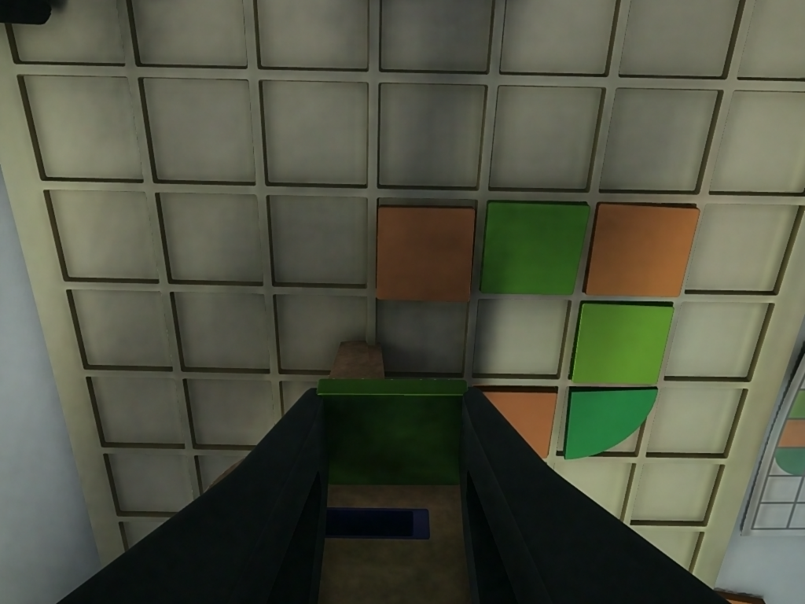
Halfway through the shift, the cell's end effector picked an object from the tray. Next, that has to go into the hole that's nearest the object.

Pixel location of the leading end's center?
(394, 477)
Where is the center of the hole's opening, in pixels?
(339, 522)
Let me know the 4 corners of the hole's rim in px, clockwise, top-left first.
(268, 508), (413, 511), (413, 536), (262, 534)
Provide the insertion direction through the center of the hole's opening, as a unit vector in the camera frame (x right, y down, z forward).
[-0.02, 0.90, 0.44]
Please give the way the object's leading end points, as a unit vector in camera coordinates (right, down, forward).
[-0.02, 0.77, 0.64]
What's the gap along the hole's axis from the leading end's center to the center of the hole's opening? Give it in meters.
0.0081 m
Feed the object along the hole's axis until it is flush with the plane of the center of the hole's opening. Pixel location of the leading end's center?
(393, 508)
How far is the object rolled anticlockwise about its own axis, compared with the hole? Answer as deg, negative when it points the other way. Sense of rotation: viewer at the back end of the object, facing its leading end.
1
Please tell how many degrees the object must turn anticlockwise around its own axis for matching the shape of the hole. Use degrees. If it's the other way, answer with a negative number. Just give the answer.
-1
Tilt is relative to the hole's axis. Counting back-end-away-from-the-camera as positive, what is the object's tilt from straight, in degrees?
-13 degrees
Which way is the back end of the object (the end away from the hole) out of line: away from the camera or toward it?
Toward it
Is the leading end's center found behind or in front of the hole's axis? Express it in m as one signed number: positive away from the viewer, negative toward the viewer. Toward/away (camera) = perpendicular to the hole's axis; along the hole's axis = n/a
0.0033
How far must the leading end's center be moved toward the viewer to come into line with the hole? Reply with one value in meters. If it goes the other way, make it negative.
0.0033
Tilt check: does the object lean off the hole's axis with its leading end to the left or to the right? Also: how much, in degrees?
1° right
